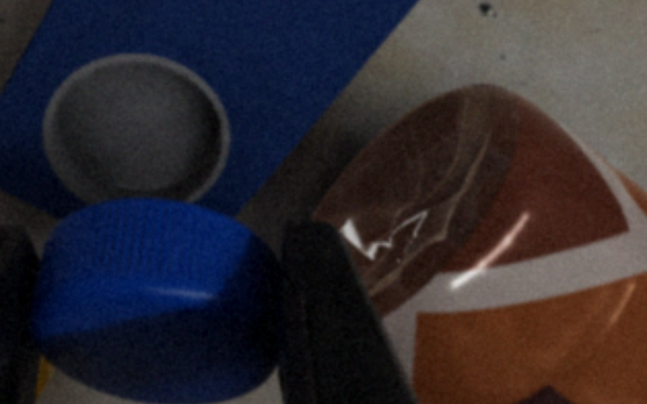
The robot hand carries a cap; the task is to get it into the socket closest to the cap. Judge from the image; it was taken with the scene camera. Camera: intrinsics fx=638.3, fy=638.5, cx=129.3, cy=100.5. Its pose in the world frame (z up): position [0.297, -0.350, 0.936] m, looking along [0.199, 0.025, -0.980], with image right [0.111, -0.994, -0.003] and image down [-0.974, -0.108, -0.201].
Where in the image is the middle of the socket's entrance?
(135, 140)
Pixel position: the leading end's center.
(160, 271)
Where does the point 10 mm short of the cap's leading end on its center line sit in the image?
(150, 348)
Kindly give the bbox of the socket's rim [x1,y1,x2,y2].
[50, 61, 221, 210]
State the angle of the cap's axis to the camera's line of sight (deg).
58°
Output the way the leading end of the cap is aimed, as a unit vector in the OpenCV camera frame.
[0.14, -0.68, 0.72]
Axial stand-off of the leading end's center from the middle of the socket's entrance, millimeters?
35 mm
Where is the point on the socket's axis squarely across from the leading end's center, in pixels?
(118, 279)
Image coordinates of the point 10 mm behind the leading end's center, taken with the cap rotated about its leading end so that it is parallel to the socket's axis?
(157, 332)
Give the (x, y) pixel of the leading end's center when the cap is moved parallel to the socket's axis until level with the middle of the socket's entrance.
(165, 133)
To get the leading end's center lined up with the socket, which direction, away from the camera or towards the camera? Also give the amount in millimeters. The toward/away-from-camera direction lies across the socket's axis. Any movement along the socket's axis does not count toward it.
Away, 2 mm
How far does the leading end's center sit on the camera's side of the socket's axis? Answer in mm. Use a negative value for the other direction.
+2
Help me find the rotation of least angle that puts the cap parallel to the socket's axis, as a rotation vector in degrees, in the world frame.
[2, 17, 2]
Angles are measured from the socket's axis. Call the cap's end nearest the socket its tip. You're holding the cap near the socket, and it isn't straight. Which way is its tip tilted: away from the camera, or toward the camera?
toward
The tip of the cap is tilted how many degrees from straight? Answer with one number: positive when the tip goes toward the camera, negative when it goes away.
+17°
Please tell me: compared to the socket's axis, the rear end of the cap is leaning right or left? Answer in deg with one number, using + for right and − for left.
-3
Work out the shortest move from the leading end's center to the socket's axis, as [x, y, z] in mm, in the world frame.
[-1.6, 5.1, -1.3]
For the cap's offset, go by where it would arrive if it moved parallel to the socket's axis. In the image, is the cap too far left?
No
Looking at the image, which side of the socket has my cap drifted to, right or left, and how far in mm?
Right, 5 mm
